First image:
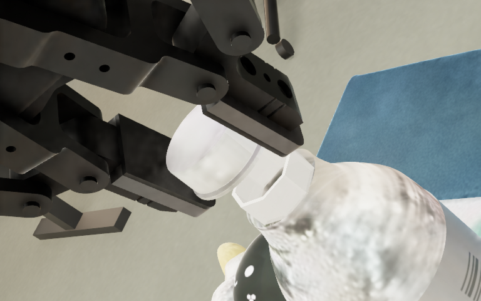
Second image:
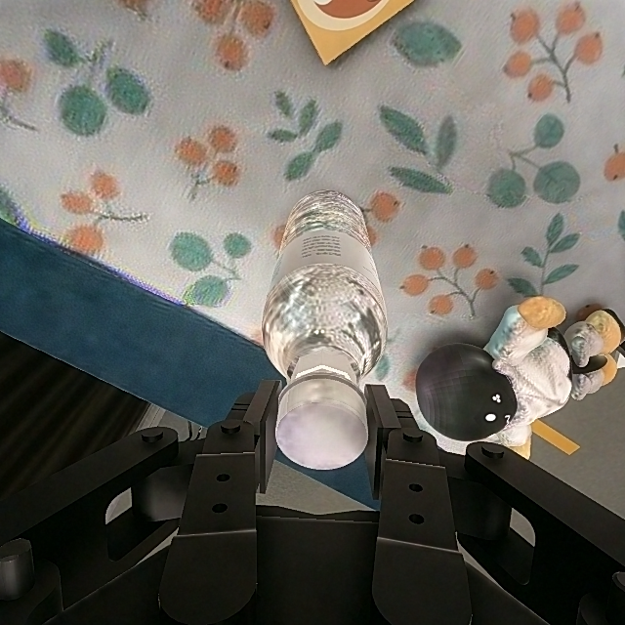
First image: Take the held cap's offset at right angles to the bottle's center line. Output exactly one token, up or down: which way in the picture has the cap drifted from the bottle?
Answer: down

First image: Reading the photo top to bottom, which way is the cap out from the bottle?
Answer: Toward the bottom

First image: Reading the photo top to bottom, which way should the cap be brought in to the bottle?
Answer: Toward the top

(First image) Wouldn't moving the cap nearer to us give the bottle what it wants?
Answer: No
